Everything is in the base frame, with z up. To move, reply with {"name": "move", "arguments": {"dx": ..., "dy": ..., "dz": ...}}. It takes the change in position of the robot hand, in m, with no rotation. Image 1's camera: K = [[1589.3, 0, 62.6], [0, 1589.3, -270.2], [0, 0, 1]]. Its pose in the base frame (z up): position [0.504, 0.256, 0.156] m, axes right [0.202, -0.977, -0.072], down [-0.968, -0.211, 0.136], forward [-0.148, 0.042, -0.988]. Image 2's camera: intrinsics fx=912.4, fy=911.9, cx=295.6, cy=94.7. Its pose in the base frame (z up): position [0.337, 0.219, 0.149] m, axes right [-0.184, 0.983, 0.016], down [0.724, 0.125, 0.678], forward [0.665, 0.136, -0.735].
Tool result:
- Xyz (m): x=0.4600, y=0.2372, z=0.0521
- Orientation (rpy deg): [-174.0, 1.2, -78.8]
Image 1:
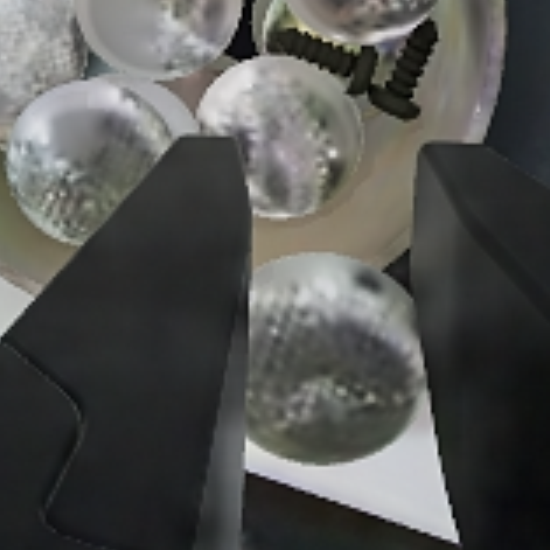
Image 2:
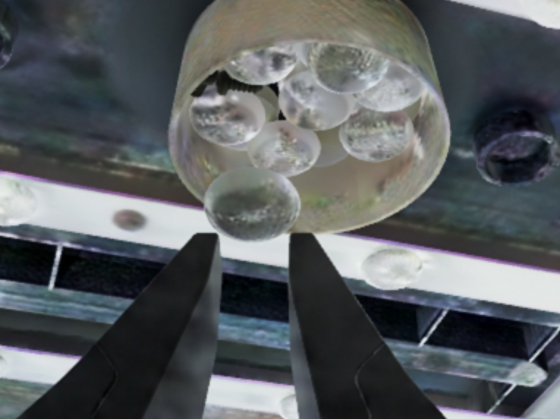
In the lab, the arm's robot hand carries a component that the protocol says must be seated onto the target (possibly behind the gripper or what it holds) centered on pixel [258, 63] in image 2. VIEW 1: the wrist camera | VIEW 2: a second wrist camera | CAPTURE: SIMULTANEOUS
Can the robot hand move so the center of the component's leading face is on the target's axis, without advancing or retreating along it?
{"name": "move", "arguments": {"dx": 0.0000, "dy": 0.0005, "dz": 0.0000}}
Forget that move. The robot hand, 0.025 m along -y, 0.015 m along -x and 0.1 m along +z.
{"name": "move", "arguments": {"dx": -0.0150, "dy": -0.0250, "dz": 0.1000}}
